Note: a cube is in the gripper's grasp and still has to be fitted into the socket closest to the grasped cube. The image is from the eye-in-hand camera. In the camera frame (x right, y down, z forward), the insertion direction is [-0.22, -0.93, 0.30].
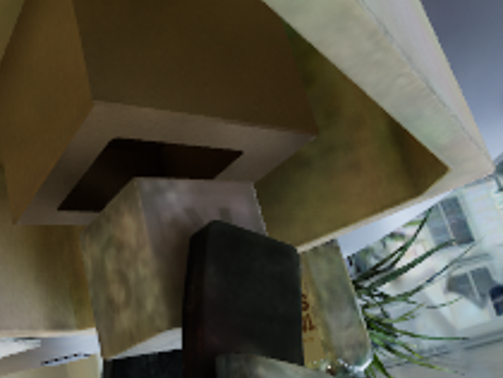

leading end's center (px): [162, 207]
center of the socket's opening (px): [147, 182]
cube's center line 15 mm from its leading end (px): [177, 270]
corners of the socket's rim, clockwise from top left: [112, 136], [246, 151], [172, 213], [55, 211]
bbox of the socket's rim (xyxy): [55, 136, 246, 213]
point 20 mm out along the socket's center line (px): [167, 266]
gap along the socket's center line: 5.3 mm
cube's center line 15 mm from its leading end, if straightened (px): [177, 270]
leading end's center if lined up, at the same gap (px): [152, 203]
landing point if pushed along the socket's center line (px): [157, 186]
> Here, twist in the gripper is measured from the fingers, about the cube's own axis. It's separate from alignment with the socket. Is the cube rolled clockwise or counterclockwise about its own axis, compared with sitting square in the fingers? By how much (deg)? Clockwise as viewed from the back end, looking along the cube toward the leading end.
0 deg
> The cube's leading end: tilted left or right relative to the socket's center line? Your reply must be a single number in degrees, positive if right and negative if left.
0
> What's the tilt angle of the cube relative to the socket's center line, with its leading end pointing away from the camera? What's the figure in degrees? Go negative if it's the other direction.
-2
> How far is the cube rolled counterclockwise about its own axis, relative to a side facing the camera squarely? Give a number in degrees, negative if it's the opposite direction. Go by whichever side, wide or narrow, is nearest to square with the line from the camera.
-34
